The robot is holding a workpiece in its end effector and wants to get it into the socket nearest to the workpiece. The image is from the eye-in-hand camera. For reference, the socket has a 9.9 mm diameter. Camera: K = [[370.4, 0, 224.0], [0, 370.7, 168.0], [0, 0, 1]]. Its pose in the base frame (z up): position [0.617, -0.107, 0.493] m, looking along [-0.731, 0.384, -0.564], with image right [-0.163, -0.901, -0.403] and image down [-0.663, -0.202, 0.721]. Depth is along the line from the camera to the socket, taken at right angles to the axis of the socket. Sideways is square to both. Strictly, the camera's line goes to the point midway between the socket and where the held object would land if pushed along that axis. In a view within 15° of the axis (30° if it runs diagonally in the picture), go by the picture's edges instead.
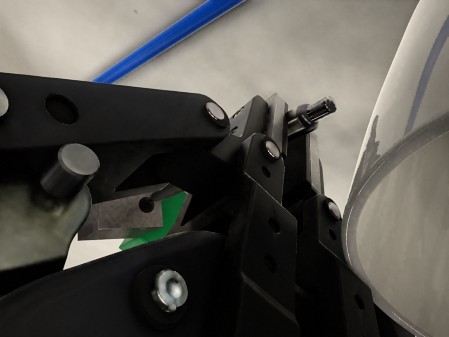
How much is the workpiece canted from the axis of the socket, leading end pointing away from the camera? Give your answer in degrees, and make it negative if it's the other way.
1

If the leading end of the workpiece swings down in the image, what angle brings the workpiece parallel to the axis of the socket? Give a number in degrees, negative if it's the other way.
1

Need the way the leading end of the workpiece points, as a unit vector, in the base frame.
[-0.66, 0.75, -0.01]

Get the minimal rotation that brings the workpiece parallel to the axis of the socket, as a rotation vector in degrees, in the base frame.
[1, 1, 0]

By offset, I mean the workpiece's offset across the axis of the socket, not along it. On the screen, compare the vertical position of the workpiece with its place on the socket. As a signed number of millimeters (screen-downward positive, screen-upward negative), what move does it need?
+1.7 mm

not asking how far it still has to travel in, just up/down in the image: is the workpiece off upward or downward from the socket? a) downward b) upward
b
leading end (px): (150, 199)
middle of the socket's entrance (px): (146, 204)
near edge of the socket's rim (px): (139, 208)
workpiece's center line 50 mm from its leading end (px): (192, 177)
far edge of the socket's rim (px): (153, 201)
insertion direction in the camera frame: [-0.56, 0.29, 0.77]
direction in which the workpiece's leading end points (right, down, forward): [-0.56, 0.28, 0.78]
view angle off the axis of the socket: 26°
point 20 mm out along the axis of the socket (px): (160, 197)
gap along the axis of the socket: 6.8 mm
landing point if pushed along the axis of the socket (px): (146, 202)
